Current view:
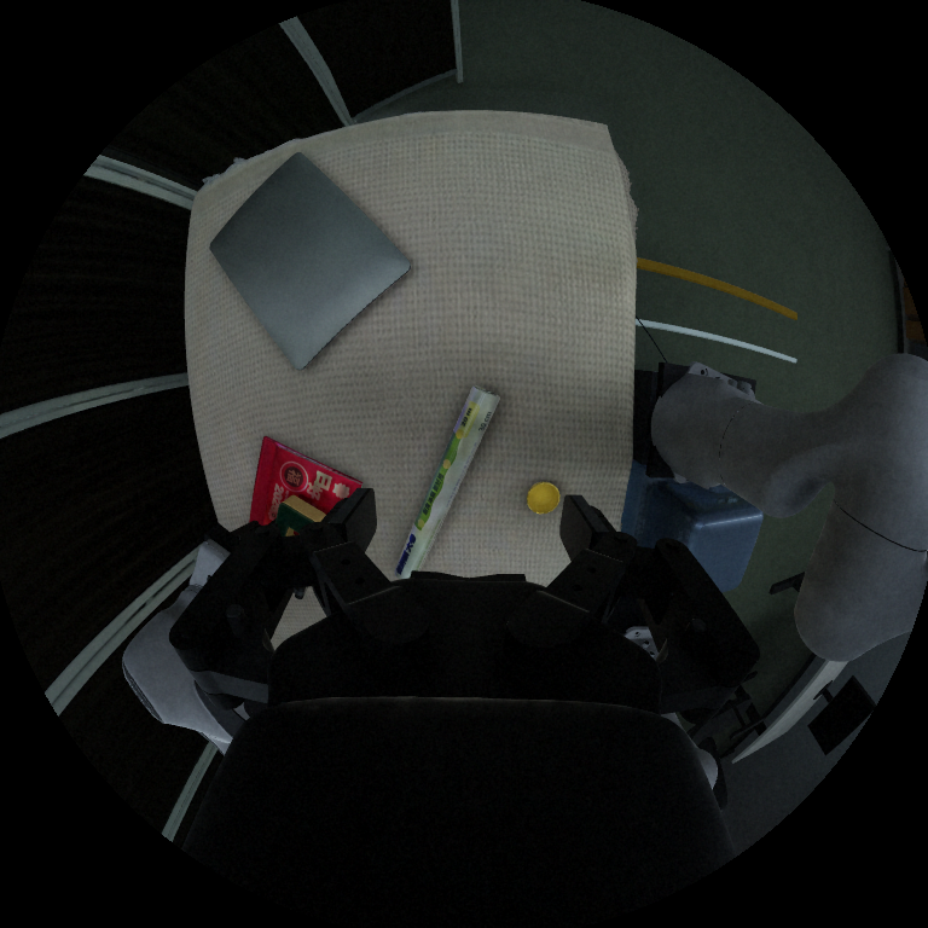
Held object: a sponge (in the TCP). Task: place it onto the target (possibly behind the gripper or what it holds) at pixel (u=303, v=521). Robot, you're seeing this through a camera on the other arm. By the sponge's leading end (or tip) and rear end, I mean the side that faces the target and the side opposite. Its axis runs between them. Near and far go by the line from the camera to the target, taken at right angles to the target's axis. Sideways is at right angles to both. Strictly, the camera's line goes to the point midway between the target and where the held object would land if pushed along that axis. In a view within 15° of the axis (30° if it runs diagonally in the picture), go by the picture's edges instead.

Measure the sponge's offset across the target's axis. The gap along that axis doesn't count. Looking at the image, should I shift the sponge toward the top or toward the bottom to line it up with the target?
Shift it toward the top of the image.

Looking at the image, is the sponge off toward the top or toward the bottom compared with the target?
It's off toward the bottom of the image.

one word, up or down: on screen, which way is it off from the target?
down

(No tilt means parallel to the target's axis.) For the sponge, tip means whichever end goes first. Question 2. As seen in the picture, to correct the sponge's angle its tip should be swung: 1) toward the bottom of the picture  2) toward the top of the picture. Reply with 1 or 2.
2

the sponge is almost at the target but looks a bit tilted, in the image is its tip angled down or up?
its tip is angled down.

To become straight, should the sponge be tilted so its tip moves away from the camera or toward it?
It should be tilted so its tip moves away from the camera.

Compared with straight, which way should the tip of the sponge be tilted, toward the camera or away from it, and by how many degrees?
Away from the camera, 4°

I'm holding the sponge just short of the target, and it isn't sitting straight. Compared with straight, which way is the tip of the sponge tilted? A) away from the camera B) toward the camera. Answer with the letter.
B

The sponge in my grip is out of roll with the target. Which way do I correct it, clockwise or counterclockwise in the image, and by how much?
Counterclockwise, by 4°.

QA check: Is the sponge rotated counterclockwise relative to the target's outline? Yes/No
No

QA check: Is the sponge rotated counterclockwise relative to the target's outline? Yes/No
No
